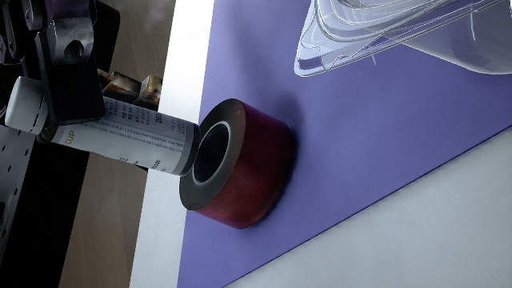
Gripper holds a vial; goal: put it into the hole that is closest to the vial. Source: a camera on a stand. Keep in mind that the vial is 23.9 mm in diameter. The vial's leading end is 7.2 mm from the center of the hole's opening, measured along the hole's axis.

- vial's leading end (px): (191, 150)
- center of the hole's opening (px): (211, 153)
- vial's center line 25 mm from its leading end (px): (136, 135)
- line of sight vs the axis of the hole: 66°
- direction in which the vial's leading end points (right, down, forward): [0.90, 0.26, 0.34]
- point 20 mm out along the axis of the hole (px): (171, 135)
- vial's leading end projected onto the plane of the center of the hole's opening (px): (205, 156)
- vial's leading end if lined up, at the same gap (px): (196, 147)
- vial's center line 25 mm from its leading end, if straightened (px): (140, 128)

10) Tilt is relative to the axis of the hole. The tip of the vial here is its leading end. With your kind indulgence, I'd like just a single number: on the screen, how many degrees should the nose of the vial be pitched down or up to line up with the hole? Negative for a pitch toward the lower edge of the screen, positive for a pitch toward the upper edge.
-7°

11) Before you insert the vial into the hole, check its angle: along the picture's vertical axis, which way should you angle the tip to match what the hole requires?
Down

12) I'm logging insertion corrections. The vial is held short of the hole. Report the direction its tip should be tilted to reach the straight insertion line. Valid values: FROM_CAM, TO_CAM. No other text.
FROM_CAM

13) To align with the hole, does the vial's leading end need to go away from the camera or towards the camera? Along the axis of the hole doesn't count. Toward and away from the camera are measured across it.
towards

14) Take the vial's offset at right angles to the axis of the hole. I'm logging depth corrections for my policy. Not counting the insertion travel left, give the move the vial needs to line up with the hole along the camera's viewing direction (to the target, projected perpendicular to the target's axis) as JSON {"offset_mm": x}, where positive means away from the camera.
{"offset_mm": -4.0}
